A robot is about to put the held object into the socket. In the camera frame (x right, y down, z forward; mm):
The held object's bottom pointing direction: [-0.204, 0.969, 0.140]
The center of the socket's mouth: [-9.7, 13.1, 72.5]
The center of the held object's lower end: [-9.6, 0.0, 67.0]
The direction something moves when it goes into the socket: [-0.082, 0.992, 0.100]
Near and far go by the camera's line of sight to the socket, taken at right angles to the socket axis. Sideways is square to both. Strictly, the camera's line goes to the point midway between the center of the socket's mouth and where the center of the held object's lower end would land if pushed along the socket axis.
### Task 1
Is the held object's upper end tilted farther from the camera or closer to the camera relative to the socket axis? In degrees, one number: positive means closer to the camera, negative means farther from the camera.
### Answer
3

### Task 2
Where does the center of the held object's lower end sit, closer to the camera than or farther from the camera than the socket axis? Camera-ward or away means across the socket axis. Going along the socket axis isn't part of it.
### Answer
Closer

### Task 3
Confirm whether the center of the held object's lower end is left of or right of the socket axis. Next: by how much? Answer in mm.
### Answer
1.5 mm left

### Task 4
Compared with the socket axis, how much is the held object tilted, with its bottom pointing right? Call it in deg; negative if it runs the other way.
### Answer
-7
